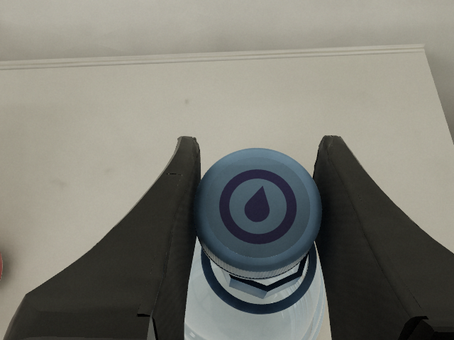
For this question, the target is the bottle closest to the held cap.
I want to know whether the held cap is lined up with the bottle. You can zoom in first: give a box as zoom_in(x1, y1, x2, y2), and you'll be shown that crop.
zoom_in(110, 80, 370, 340)
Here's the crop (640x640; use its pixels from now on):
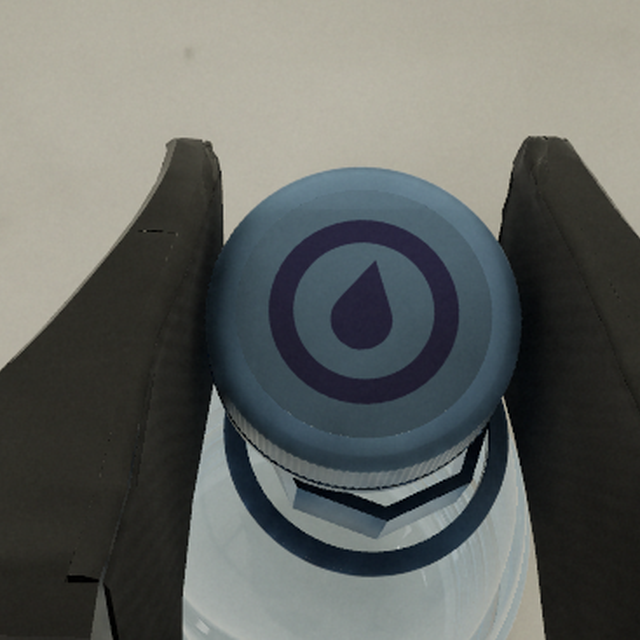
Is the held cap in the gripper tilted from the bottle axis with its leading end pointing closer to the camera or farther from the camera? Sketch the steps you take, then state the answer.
If it were straight, the held cap would be seen about 20° from end-on
It's seen about 14° from end-on
Its tail end leans 20 - 14 = 6° closer to the camera, so its leading end points farther from the camera
Answer: Farther
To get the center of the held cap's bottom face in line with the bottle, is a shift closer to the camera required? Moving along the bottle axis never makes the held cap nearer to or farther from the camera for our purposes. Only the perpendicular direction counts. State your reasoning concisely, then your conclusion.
Leading end at (357, 342), bottle at (377, 399)
Gap along the axis ≈ 3.2 mm
Pushed straight on, it lands at (354, 352)
Its miss has a component of 37.4 px farther from the camera
Scale that way ≈ 8.87 px/mm
Offset = 37.4 / 8.87 = 4.2 mm
Answer: Yes
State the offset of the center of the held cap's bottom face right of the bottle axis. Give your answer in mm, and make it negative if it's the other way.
-3.8
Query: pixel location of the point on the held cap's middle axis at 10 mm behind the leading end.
(362, 318)
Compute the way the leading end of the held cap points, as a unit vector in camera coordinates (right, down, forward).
[0.01, 0.33, 0.94]
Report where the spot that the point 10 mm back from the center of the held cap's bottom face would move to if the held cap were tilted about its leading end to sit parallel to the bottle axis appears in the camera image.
(366, 308)
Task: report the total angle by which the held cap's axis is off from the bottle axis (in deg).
6°
